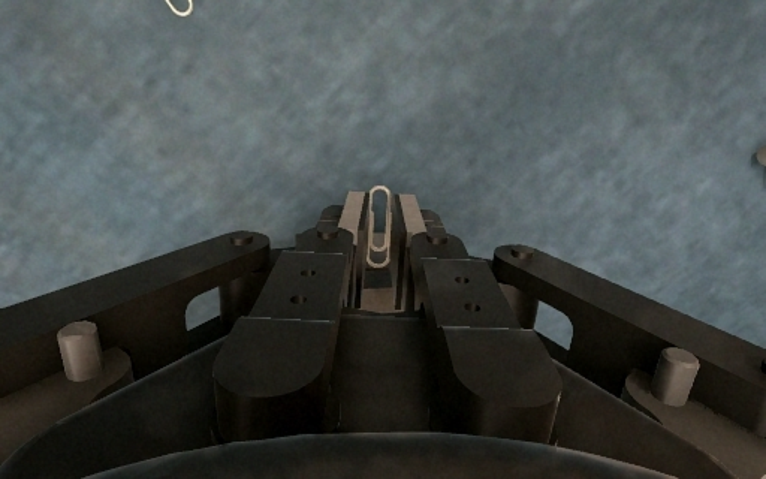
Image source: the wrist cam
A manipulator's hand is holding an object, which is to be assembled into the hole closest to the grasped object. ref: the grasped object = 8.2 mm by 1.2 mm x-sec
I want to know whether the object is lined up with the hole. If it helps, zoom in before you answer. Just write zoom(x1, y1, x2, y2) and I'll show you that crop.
zoom(300, 180, 450, 330)
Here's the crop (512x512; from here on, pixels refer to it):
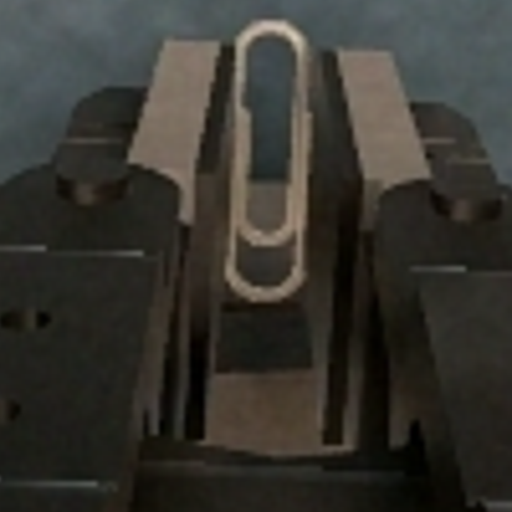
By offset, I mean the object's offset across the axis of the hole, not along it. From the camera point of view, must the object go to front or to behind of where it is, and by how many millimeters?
To behind, 4 mm
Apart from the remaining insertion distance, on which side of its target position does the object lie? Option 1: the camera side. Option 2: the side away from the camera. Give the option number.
1
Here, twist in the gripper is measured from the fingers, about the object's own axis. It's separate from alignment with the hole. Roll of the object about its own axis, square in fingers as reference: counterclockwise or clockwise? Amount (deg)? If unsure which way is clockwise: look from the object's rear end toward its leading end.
Can't tell exactly from this view: somewhere between 24° clockwise and 5° counterclockwise. A closer look or another angle would help.
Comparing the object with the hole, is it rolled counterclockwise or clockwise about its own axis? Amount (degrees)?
Can't tell exactly from this view: somewhere between 35° clockwise and 5° clockwise. A closer look or another angle would help.
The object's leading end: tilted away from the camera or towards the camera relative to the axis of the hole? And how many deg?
0°
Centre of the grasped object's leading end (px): (262, 300)
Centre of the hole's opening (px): (261, 306)
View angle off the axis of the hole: 64°
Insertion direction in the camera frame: [-0.05, 0.92, 0.38]
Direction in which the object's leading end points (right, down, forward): [-0.06, 0.93, 0.37]
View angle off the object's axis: 65°
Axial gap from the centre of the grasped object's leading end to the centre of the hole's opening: 3 mm
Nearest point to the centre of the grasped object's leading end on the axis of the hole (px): (262, 283)
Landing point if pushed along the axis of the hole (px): (261, 324)
